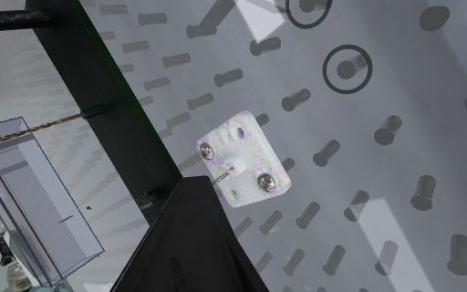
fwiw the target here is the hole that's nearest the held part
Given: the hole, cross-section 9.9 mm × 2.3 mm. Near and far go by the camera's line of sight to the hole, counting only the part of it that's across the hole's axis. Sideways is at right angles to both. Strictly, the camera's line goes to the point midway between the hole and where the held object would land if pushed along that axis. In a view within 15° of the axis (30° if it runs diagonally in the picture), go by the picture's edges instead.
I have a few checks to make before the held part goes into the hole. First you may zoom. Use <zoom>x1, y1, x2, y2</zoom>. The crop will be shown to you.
<zoom>180, 120, 280, 220</zoom>
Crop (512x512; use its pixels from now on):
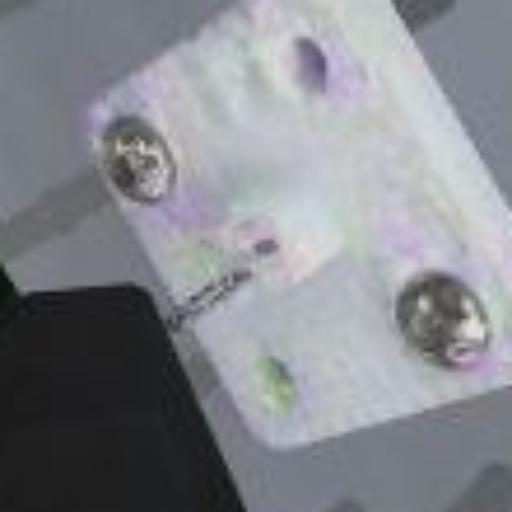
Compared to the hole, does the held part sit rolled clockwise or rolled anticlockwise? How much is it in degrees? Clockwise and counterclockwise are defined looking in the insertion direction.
3° clockwise
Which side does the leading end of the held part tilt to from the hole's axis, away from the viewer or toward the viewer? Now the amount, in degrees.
0°
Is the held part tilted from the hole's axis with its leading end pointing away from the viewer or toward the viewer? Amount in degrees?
0°
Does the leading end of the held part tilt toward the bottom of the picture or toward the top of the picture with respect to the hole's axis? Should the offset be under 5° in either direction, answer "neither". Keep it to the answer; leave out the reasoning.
neither
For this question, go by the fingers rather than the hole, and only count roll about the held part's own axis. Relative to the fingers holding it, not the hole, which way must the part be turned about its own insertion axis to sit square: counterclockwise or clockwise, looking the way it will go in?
Counterclockwise
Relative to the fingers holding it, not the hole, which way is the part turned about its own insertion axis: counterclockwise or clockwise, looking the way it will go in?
Clockwise
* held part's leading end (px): (242, 274)
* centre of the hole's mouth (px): (244, 263)
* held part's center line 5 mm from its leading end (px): (206, 299)
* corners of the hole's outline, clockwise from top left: (206, 267), (271, 236), (284, 259), (218, 288)
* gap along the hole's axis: 1 mm
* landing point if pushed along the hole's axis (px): (248, 269)
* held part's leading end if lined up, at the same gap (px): (237, 267)
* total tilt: 0°
